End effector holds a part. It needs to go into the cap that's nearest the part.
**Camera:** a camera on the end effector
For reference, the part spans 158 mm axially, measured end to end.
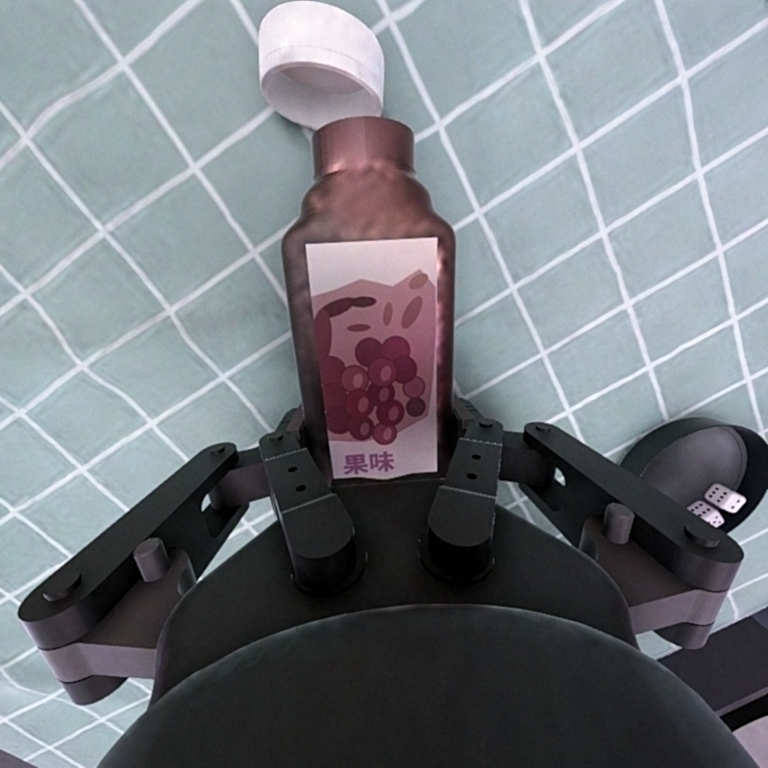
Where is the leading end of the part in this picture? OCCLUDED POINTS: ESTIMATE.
(362, 143)

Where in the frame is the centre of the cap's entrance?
(323, 103)

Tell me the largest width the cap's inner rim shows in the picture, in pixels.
112

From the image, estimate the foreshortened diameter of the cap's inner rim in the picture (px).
59

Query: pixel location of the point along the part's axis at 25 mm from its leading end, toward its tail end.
(367, 221)

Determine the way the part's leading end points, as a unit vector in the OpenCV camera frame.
[-0.06, -0.96, -0.29]

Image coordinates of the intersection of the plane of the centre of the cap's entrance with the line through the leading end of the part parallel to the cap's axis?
(364, 104)

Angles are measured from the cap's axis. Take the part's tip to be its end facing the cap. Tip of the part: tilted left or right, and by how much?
Left by 7°

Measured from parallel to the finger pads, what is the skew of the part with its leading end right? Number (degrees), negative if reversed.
0

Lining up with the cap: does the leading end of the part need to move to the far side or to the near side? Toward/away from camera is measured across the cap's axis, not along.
far side

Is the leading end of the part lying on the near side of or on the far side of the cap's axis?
near side

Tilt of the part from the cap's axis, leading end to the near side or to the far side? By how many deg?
1° to the far side

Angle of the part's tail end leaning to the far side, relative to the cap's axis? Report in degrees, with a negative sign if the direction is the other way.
-1
